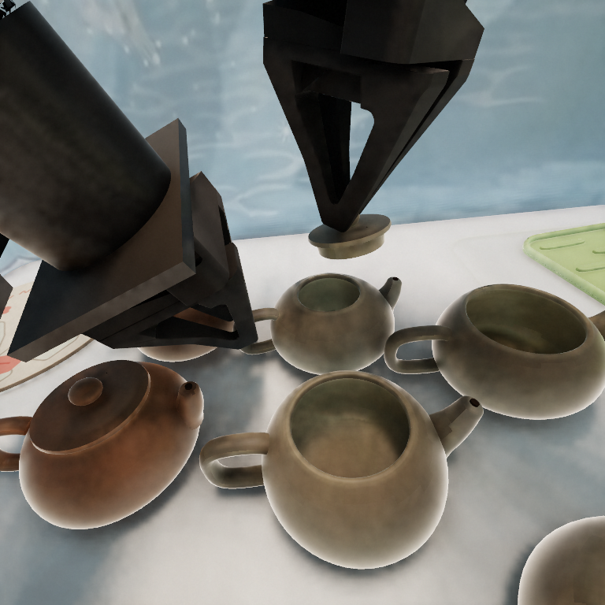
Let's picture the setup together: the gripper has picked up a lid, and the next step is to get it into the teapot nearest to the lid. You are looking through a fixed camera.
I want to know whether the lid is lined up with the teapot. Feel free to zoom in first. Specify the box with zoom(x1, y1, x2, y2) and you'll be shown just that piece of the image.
zoom(240, 190, 430, 380)
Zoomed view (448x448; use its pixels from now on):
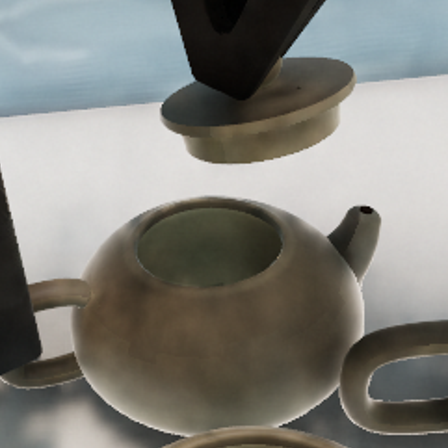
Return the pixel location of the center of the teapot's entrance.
[207, 240]
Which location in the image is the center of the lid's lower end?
[261, 132]
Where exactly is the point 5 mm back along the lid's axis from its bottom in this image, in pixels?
[258, 112]
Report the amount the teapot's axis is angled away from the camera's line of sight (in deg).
56°
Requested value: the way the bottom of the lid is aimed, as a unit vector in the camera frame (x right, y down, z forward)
[0.23, 0.85, 0.46]
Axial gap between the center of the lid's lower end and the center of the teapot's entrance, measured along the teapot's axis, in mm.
33.6 mm
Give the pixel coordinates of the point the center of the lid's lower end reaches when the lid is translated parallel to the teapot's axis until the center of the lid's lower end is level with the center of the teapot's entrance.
[265, 251]
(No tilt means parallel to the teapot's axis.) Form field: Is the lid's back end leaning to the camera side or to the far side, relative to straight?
The back end leans 7° to the far side.
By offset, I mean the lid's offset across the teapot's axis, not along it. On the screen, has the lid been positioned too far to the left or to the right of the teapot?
It has been positioned too far to the right.
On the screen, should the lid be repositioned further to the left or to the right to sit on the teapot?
It should be repositioned further to the left.
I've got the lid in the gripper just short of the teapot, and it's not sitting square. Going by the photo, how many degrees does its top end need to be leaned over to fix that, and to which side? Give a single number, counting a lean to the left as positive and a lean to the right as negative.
-7°
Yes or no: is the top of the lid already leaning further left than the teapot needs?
yes
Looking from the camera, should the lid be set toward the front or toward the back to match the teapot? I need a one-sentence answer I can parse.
It should be set toward the back.
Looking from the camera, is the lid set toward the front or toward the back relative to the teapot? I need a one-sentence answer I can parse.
It is set toward the front.
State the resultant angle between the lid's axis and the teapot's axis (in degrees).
10°
